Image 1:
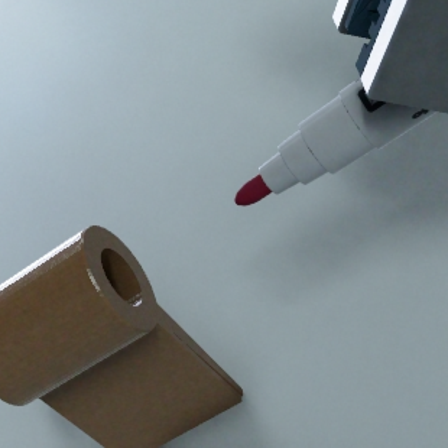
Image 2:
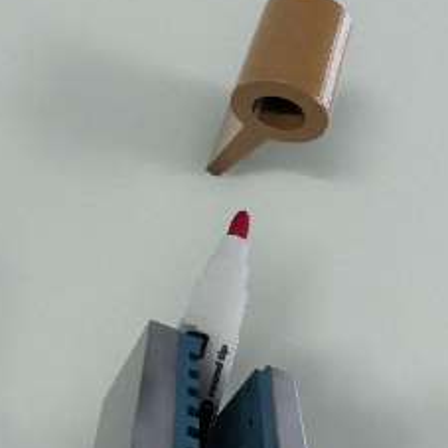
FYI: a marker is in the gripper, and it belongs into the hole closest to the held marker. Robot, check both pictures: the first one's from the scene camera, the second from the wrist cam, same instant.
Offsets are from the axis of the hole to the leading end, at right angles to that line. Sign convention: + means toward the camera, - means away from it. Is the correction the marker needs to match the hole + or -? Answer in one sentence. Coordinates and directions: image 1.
The correction is -.
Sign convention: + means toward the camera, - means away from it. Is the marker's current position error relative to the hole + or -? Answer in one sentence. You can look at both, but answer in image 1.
The error is +.
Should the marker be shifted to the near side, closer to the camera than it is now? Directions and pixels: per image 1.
No
